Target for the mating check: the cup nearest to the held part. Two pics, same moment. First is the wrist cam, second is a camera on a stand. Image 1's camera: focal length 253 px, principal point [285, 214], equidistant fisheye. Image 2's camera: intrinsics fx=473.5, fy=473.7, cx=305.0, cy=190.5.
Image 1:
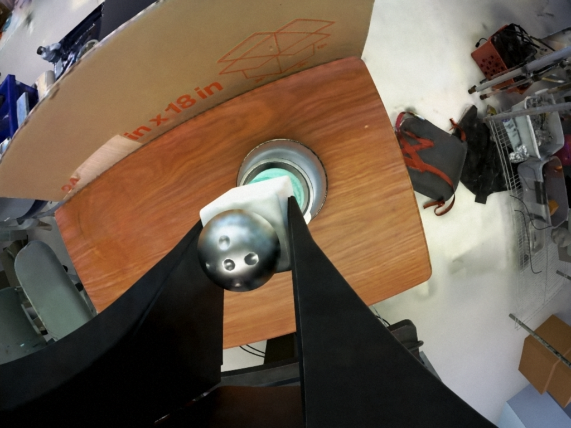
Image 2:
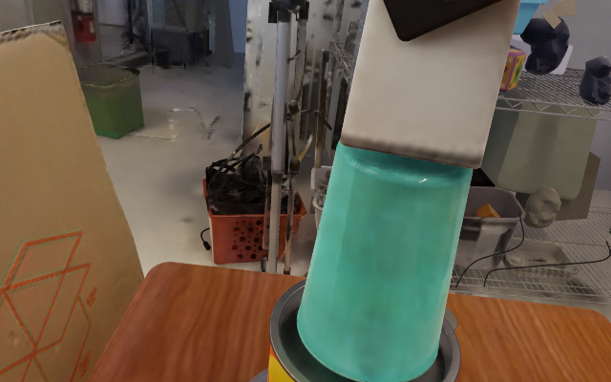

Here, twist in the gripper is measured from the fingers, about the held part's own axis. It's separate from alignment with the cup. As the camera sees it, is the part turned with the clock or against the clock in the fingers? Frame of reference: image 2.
against
